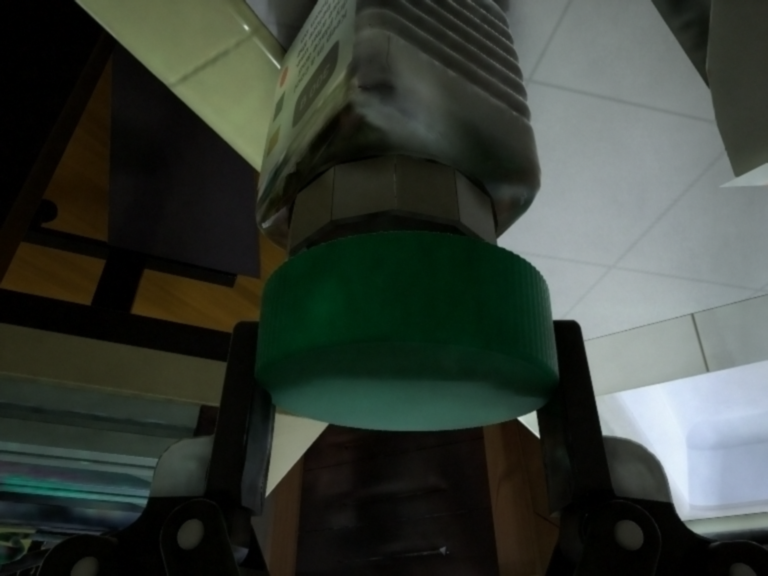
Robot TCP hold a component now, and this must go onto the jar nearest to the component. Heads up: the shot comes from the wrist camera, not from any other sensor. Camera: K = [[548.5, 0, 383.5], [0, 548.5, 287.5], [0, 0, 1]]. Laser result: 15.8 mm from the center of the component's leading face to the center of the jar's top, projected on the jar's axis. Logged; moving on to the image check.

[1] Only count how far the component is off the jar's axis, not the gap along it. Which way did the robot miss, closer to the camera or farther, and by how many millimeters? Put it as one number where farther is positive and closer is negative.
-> -12.4 mm
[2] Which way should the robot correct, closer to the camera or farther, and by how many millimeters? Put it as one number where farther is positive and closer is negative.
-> +12.4 mm
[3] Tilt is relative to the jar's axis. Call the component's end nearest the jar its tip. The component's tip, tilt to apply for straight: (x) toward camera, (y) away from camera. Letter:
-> y
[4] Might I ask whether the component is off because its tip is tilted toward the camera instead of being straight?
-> Yes
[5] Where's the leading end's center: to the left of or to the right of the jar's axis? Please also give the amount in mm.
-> 2.8 mm right
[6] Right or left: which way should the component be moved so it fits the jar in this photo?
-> left
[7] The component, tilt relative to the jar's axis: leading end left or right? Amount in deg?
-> 0.8° right
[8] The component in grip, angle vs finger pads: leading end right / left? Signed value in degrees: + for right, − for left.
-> -0.1
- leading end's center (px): (404, 309)
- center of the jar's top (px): (392, 285)
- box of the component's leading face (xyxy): [262, 229, 549, 360]
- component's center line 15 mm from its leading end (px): (405, 369)
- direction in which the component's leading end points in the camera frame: [0.01, -0.88, 0.48]
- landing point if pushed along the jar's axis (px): (402, 256)
